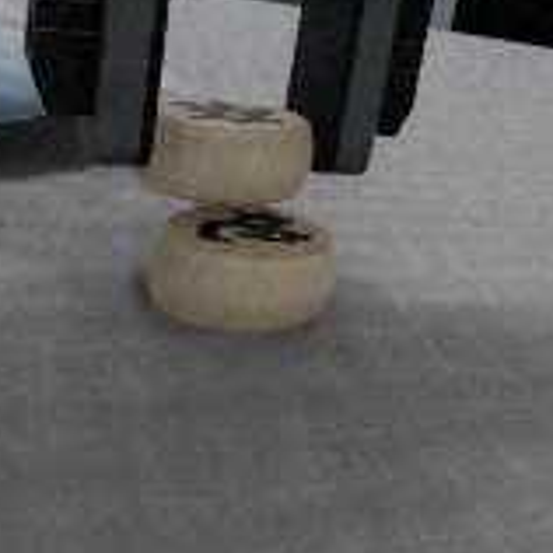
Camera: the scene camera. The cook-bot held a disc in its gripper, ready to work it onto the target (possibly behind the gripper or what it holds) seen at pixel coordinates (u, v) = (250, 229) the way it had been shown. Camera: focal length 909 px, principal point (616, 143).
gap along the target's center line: 4 mm

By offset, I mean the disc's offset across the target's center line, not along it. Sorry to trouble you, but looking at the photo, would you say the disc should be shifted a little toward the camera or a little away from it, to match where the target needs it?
toward

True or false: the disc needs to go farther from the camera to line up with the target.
False

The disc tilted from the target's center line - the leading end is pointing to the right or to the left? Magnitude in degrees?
right, 1°
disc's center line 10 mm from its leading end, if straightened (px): (229, 117)
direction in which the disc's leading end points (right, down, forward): [-0.21, 0.96, 0.18]
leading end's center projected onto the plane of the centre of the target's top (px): (215, 207)
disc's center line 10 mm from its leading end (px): (228, 116)
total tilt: 1°
